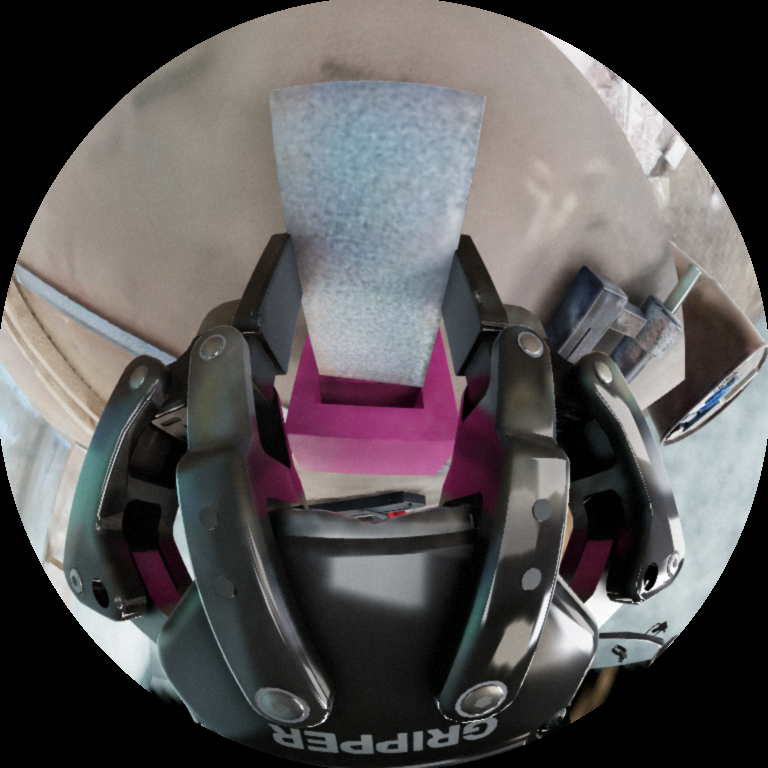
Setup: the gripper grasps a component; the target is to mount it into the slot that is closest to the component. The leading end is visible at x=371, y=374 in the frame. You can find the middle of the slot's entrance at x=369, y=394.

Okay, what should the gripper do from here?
Tilt the component's back end 3° right and 4° farther from the camera, pivoting on its leading end. Turn it 7° counterclockwise, as seen from its back end. Then guide it straight in.
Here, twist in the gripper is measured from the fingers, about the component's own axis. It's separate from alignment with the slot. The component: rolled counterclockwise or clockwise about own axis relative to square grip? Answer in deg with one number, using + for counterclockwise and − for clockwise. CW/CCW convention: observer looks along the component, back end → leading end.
-9
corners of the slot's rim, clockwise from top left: x=318, y=380, x=421, y=386, x=424, y=408, x=314, y=403
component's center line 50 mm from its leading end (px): x=372, y=278
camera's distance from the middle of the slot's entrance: 12.9 cm
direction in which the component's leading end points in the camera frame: [-0.04, 0.56, 0.82]
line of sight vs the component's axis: 36°
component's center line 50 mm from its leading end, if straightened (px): x=382, y=274
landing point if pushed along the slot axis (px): x=369, y=391
